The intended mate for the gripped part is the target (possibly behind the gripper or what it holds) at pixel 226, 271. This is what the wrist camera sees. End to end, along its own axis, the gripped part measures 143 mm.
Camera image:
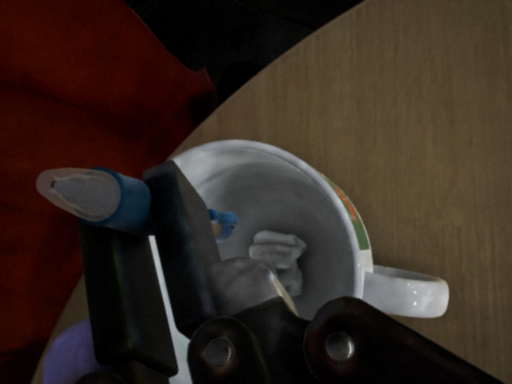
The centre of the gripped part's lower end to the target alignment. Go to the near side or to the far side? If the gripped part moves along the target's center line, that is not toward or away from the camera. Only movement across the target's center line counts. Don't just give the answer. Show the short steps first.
Leading end at (227, 231), target at (226, 271)
Gap along the axis ≈ 23.0 mm
Pushed straight in, it lands at (246, 232)
Its miss has a component of 22.1 px to the near side
Scale that way ≈ 2.1 px/mm
Offset = 22.1 / 2.1 = 10.5 mm
=> Far side

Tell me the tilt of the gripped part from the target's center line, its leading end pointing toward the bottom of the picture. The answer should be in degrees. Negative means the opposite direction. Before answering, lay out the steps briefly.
Leading end at (227, 231)
50 mm back along its center line: (198, 224)
If it were straight, that would be at (170, 228)
The difference has a component of 2.7 px toward the top of the picture
At about 3.17 px/mm, that's 2.7 / 3.17 = 0.9 mm
Its tail end leans asin(0.9 / 50) = 1° that way, so its leading end points toward the bottom of the picture
=> +1

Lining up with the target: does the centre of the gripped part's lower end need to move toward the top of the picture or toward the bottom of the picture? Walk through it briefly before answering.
Leading end at (227, 231), target at (226, 271)
Gap along the axis ≈ 23.0 mm
Pushed straight in, it lands at (246, 232)
Its miss has a component of 37.1 px toward the top of the picture
Scale that way ≈ 2.25 px/mm
Offset = 37.1 / 2.25 = 16.5 mm
=> Down

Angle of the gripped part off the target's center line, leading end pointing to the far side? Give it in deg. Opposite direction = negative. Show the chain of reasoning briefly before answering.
If it were straight, the gripped part would be seen about 22° from end-on
It's seen about 11° from end-on
Its tail end leans 22 - 11 = 11° to the near side, so its leading end points to the far side
=> +11

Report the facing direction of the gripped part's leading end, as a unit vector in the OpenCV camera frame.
[0.13, 0.12, 0.98]
